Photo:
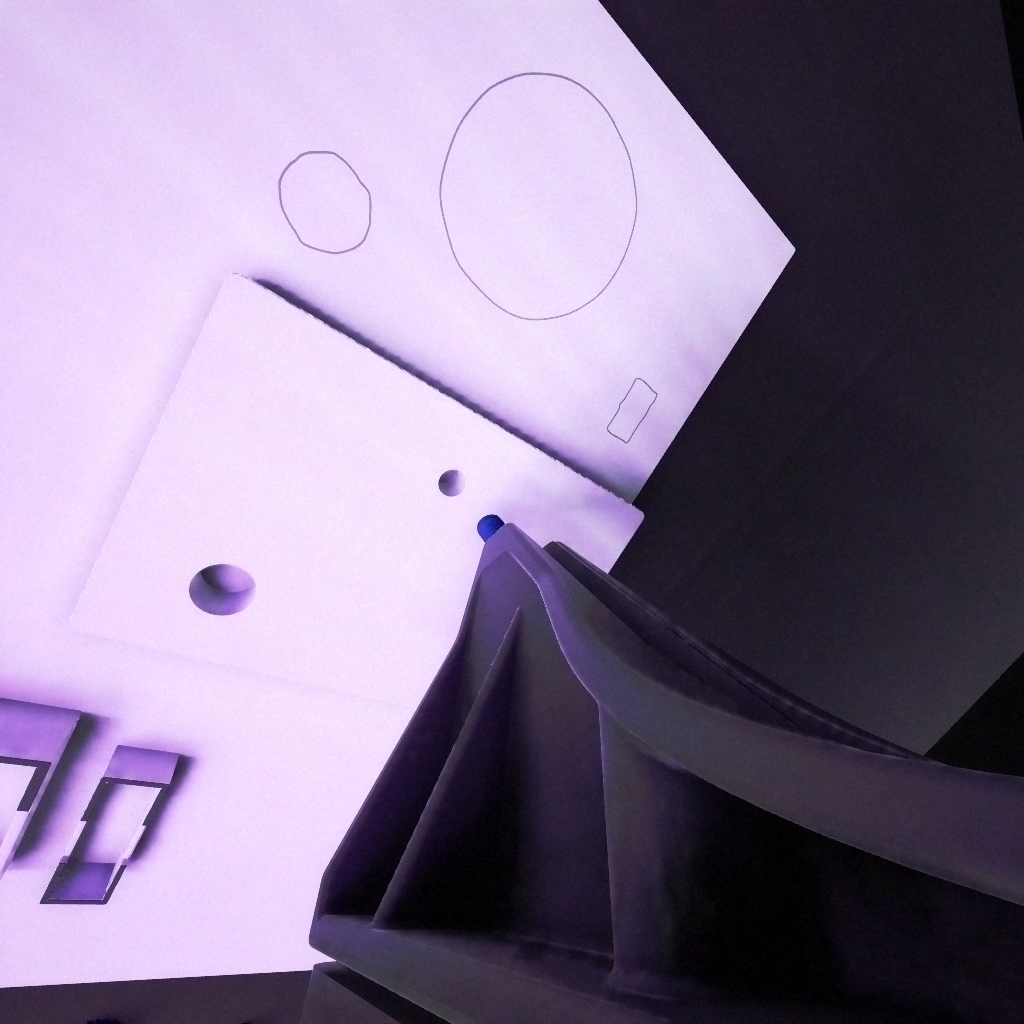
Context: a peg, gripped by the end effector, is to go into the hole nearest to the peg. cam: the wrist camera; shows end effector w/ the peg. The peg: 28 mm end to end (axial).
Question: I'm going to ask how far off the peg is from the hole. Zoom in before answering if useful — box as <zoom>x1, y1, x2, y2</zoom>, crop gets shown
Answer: <zoom>410, 440, 510, 540</zoom>
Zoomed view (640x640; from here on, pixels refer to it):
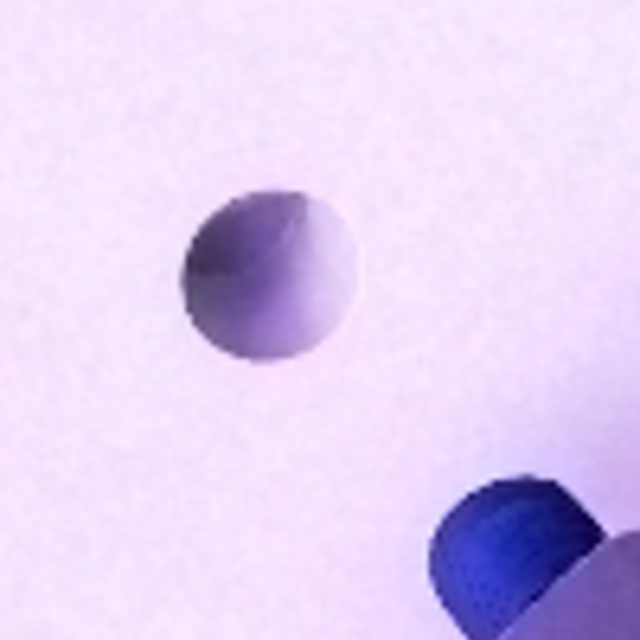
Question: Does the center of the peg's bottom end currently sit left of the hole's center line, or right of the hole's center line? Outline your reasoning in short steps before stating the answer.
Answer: Leading end at (507, 549), hole at (272, 277)
Gap along the axis ≈ 18.2 mm
Pushed straight in, it lands at (401, 411)
Its miss has a component of 123.4 px right
Scale that way ≈ 19.44 px/mm
Offset = 123.4 / 19.44 = 6.3 mm
Answer: right
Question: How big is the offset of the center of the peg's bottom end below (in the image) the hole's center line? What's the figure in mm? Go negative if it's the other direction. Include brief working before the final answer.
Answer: Leading end at (507, 549), hole at (272, 277)
Gap along the axis ≈ 18.2 mm
Pushed straight in, it lands at (401, 411)
Its miss has a component of 149.8 px down in the image
Scale that way ≈ 18.6 px/mm
Offset = 149.8 / 18.6 = 8.1 mm
Answer: 8.1
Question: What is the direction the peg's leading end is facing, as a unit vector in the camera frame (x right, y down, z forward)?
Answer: [-0.35, -0.37, 0.86]
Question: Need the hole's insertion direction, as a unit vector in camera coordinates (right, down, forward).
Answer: [-0.34, -0.36, 0.87]
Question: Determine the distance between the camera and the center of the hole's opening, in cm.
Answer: 15.5 cm
